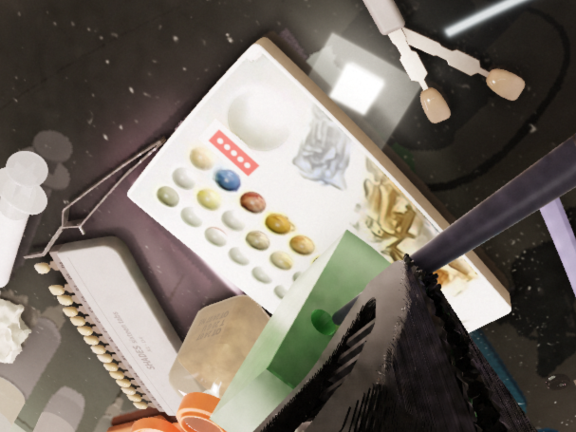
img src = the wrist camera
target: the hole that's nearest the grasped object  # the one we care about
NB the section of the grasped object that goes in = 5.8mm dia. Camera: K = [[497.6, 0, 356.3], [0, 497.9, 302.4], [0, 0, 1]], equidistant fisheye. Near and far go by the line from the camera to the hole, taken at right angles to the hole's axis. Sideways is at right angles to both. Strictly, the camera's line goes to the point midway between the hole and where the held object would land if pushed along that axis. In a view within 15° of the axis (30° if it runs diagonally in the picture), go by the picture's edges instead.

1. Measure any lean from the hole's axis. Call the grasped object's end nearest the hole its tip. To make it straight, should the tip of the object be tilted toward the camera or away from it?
The tip should be tilted 8° toward the camera.
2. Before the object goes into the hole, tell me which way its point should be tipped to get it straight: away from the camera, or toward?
Toward
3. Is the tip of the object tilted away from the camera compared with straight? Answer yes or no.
yes
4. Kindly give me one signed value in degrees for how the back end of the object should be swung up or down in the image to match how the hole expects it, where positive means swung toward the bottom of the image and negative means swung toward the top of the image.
-4°
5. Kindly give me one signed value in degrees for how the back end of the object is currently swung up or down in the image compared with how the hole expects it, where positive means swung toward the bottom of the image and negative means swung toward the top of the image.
+4°
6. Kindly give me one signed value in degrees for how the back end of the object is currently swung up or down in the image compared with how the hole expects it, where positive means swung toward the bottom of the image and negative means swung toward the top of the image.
+4°
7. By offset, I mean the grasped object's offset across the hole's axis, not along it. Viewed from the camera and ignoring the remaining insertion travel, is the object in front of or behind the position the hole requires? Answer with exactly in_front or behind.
behind
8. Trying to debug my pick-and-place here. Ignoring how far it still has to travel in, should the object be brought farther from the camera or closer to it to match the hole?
Closer
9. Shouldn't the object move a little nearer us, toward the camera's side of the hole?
Yes
